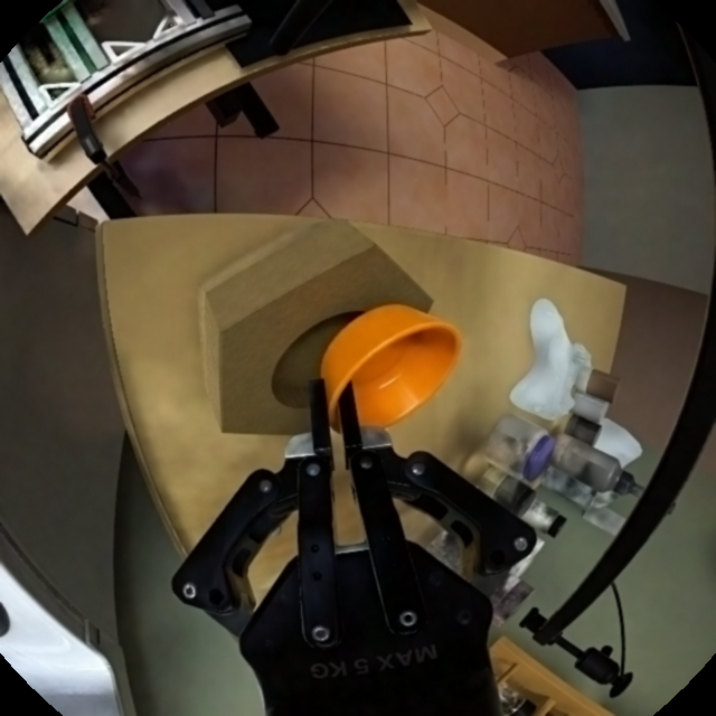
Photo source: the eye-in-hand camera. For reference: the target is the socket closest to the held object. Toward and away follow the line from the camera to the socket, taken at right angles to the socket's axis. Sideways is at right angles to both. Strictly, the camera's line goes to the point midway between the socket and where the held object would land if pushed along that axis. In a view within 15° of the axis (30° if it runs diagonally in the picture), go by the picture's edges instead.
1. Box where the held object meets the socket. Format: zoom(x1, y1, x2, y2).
zoom(270, 260, 520, 510)
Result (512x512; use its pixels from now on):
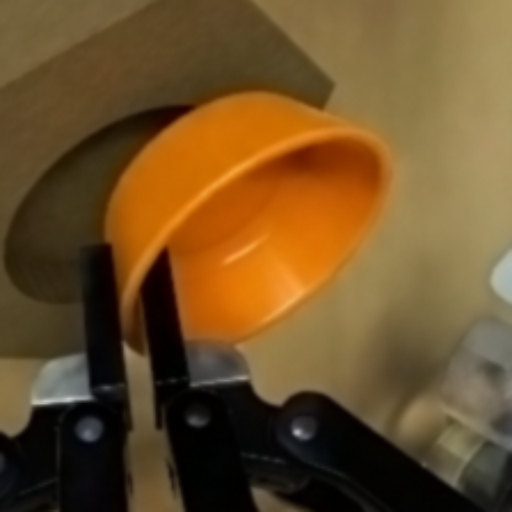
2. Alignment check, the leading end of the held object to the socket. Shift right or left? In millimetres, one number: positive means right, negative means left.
-21.6
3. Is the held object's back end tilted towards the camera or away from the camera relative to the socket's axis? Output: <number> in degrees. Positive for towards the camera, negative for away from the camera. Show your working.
If it were straight, the held object would be seen about 59° from end-on
It's seen about 56° from end-on
Its back end leans 59 - 56 = 3° towards the camera, so its leading end points away from the camera
Answer: 3
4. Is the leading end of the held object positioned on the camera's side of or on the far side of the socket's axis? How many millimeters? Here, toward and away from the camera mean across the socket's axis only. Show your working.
Leading end at (208, 184), socket at (128, 214)
Gap along the axis ≈ 10.6 mm
Pushed straight in, it lands at (186, 158)
Its miss has a component of 9.1 px towards the camera
Scale that way ≈ 2.04 px/mm
Offset = 9.1 / 2.04 = 4.5 mm
Answer: 4.5 mm to the camera's side
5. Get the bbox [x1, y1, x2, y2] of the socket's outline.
[4, 105, 238, 304]
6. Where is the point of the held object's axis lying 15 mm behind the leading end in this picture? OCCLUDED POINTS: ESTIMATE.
(239, 224)
